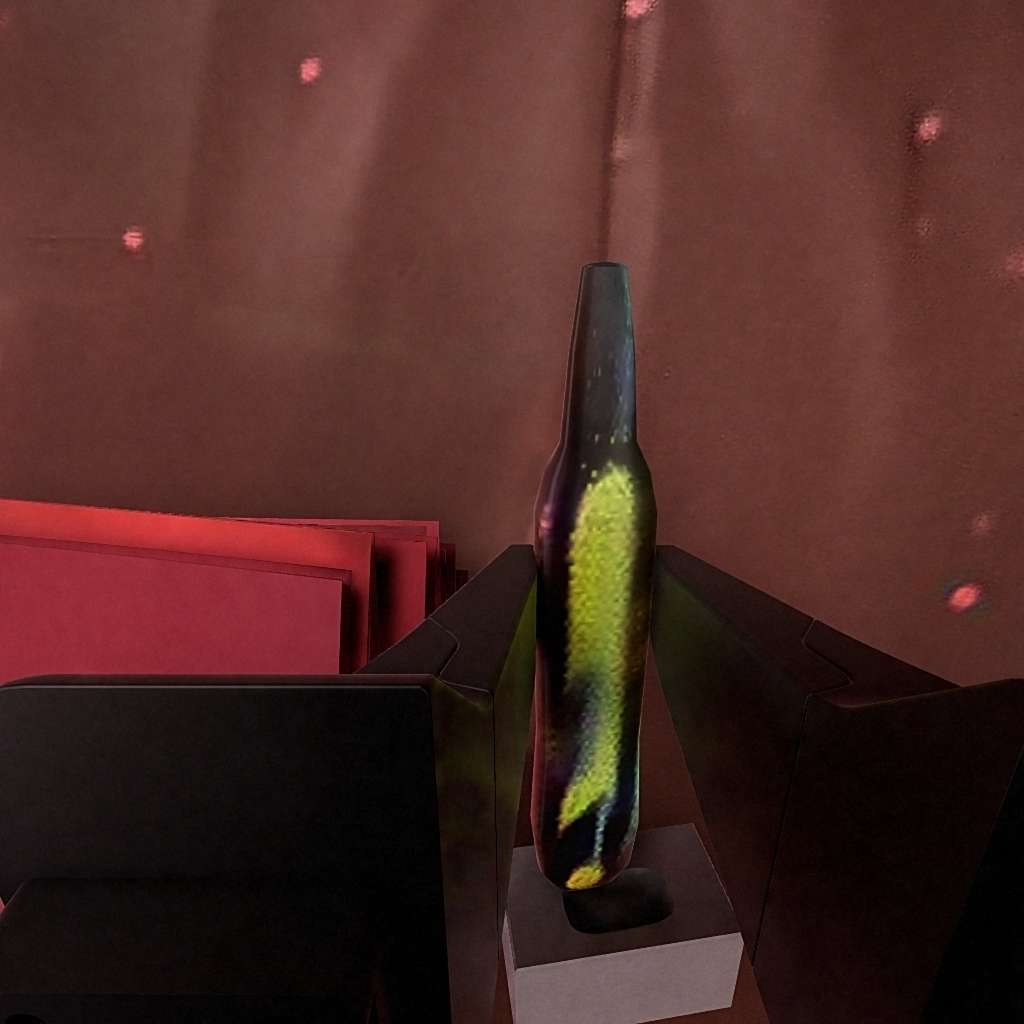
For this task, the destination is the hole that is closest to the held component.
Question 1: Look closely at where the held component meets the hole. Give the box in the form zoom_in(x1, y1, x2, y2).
zoom_in(320, 514, 830, 1024)
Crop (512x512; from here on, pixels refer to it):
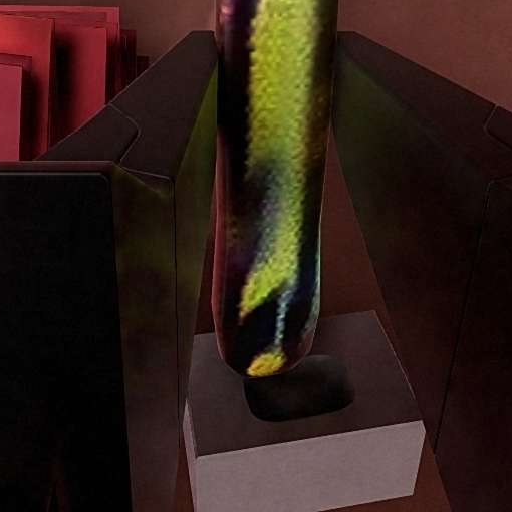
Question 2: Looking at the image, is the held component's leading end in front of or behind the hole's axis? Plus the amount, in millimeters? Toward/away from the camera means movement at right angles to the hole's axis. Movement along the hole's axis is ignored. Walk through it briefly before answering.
Leading end at (262, 367), hole at (298, 386)
Gap along the axis ≈ 3.7 mm
Pushed straight in, it lands at (262, 380)
Its miss has a component of 0.9 px away from the viewer
Scale that way ≈ 4.8 px/mm
Offset = 0.9 / 4.8 = 0.2 mm
=> 0.2 mm behind
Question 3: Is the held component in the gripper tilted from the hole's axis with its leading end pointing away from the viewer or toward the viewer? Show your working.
Leading end at (262, 367)
50 mm back along its center line: (272, 143)
If it were straight, that would be at (271, 155)
The difference has a component of 12.4 px away from the viewer
At about 3.8 px/mm, that's 12.4 / 3.8 = 3.3 mm
Its rear end leans asin(3.3 / 50) = 4° that way, so its leading end points toward the viewer
=> Toward
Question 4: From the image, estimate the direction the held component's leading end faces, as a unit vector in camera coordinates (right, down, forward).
[0.01, 0.93, 0.36]
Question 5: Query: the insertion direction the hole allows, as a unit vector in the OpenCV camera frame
[0.02, 0.91, 0.42]
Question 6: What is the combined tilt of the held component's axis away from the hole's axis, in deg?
4
